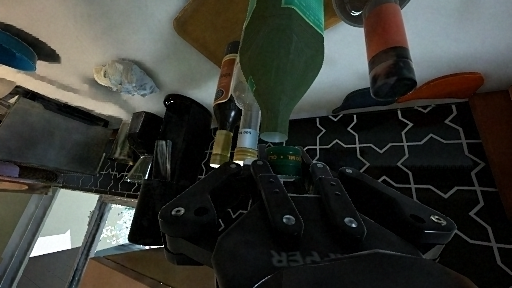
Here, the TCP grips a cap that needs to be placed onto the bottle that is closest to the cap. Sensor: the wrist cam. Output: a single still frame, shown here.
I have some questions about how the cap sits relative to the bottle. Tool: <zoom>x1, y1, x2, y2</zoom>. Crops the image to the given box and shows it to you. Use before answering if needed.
<zoom>230, 120, 330, 220</zoom>
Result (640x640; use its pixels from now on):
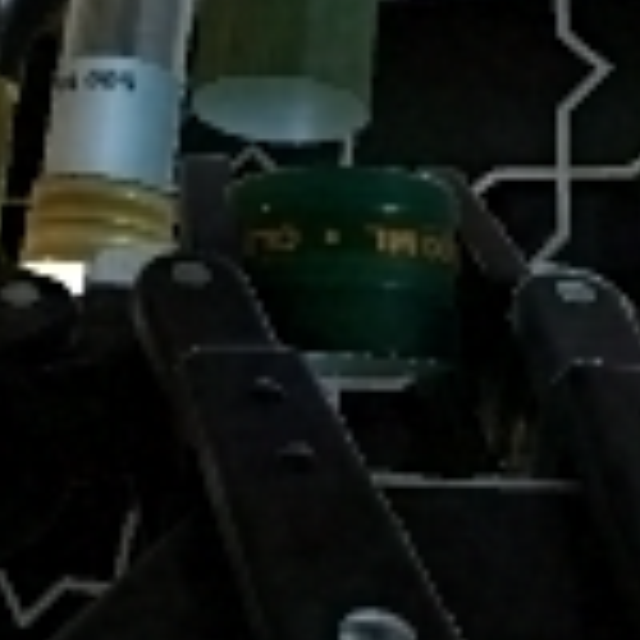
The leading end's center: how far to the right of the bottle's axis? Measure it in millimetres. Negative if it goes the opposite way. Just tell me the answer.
8.9
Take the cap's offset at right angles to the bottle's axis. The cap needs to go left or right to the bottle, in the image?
Left
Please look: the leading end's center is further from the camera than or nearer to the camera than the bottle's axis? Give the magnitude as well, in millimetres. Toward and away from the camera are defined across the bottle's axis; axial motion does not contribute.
Hard to tell from this view: probably between 4.0 mm nearer and 6.0 mm further. I'd look again from closer, or from another side.
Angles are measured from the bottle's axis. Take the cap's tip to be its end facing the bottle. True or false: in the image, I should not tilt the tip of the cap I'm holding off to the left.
True
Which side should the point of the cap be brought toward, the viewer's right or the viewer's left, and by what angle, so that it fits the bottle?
The viewer's right, 3.7°
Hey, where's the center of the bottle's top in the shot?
(279, 111)
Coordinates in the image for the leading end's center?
(338, 192)
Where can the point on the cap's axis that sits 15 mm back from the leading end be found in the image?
(337, 303)
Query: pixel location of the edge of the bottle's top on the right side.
(370, 118)
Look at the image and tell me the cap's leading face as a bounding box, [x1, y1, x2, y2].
[222, 162, 456, 217]
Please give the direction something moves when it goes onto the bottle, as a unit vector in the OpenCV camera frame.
[0.11, -0.94, 0.33]
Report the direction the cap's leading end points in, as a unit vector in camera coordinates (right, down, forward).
[0.04, -0.96, 0.26]
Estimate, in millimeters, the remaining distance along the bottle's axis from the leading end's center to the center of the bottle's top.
12.0 mm
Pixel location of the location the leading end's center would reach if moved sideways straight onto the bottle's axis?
(271, 192)
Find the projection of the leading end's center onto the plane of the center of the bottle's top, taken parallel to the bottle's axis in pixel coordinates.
(343, 109)
